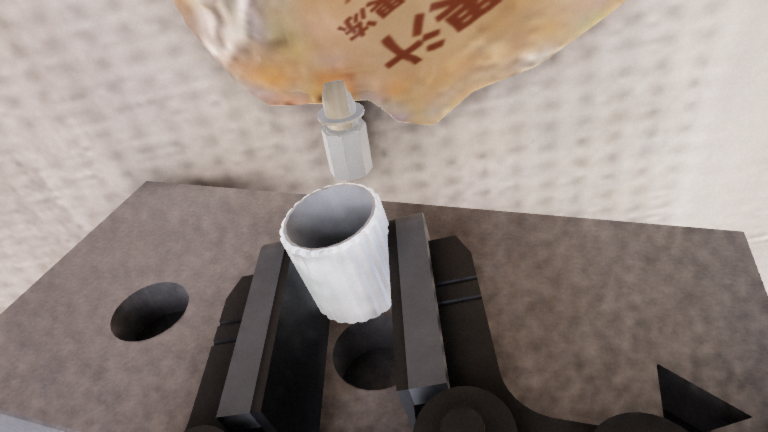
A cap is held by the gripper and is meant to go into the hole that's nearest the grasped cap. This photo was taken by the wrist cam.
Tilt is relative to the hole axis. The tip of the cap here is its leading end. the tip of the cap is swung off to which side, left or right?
right
